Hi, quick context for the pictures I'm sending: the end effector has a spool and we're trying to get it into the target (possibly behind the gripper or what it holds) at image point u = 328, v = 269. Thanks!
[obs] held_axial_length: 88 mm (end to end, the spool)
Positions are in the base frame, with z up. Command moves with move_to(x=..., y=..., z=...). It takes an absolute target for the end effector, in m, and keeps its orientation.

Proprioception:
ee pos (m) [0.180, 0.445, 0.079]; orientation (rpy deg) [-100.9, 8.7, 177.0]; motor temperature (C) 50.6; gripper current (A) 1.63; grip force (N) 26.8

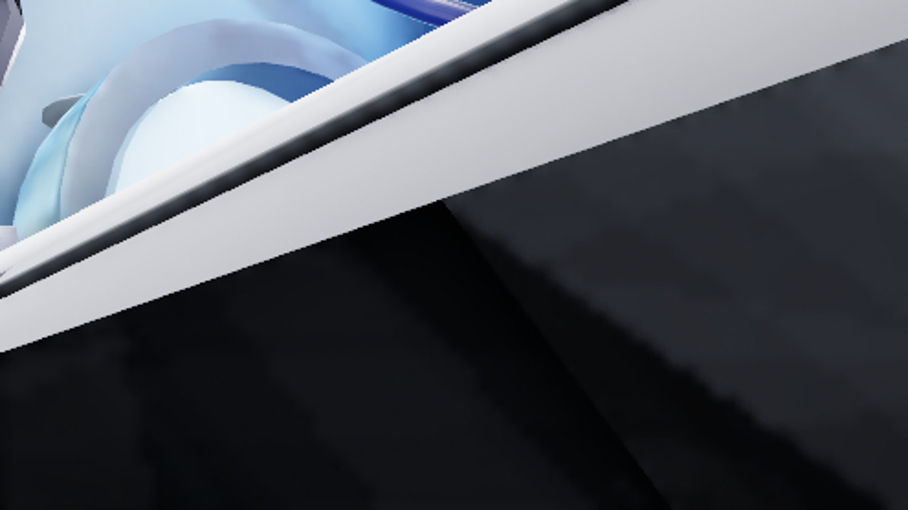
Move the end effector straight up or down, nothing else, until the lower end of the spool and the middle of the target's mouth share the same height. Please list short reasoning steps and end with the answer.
Now at [0.180, 0.445, 0.079]
Move by [0.000, 0.000, -0.015]
x: 0.180 + 0.000 = 0.180
y: 0.445 + 0.000 = 0.445
z: 0.079 - 0.015 = 0.064
Answer: move_to(x=0.180, y=0.445, z=0.064)

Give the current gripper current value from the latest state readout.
1.63 A
